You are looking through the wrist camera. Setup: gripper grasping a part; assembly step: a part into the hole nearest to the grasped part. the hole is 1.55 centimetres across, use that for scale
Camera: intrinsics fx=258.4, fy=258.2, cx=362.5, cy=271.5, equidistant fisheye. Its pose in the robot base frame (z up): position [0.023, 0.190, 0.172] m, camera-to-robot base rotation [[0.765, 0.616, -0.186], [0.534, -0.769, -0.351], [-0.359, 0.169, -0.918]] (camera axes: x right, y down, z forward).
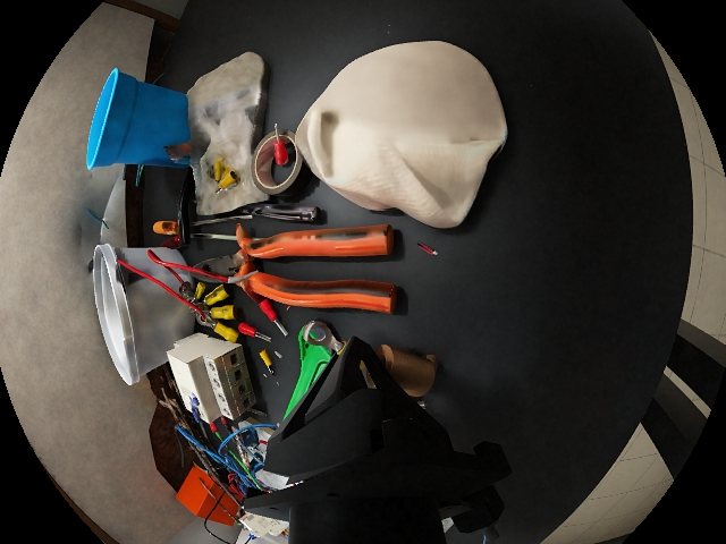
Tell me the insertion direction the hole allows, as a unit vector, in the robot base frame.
[0.83, 0.00, -0.56]
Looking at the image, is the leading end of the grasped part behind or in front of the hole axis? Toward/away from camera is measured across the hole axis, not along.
behind
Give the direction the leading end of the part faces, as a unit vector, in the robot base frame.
[0.87, -0.13, -0.48]
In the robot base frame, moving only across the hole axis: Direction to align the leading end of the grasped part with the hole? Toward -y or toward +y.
+y
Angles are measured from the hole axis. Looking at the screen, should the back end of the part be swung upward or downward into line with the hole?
downward
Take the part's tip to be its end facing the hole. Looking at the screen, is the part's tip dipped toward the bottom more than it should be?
Yes
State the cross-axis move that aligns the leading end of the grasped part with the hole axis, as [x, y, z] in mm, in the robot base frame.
[1.3, 1.5, 1.9]
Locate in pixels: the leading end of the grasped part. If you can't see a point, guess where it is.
x=364, y=360
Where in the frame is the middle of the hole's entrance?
x=378, y=365
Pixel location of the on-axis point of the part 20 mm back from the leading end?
x=339, y=346
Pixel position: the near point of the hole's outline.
x=385, y=367
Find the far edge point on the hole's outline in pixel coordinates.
x=372, y=363
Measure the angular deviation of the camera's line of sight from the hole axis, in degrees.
58
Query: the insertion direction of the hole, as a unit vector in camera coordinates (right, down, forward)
[0.84, 0.42, 0.36]
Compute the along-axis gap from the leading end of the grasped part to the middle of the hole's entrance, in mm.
9
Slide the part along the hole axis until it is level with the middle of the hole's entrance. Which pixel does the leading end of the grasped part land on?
x=376, y=364
